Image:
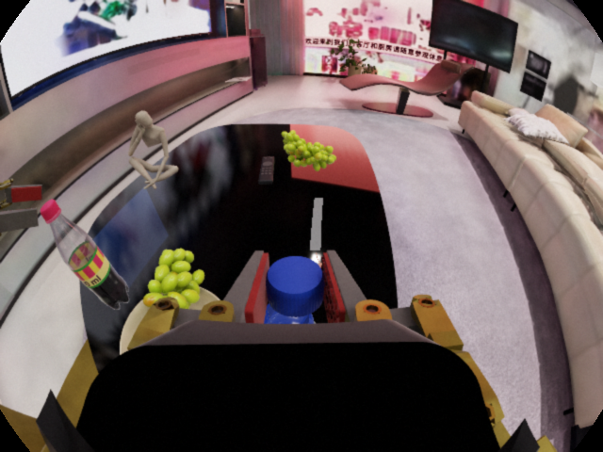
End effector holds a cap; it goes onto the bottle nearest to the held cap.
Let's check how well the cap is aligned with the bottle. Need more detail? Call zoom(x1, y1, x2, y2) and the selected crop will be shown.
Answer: zoom(240, 240, 350, 350)
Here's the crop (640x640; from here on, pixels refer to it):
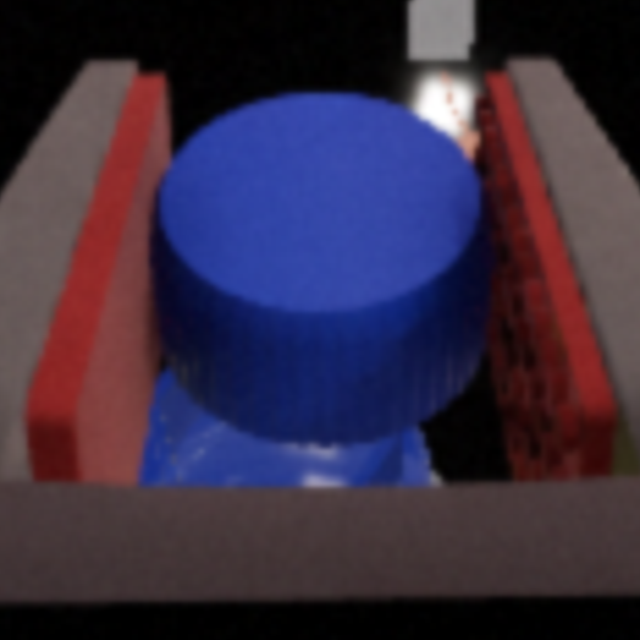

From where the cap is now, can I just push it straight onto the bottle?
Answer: No. Tilt the cap's tail end 11.5° nearer to the camera, pivoting on its lower end. Move the cap 5.7 mm to the left and 4.6 mm nearer to the camera. Then slide it straight on.
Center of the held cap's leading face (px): (323, 317)
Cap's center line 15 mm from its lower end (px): (320, 201)
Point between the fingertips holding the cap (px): (321, 183)
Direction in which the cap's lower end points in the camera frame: [0.00, 0.84, 0.54]
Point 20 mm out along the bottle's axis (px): (258, 313)
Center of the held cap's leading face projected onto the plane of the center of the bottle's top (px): (326, 368)
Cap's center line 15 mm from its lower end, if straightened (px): (318, 229)
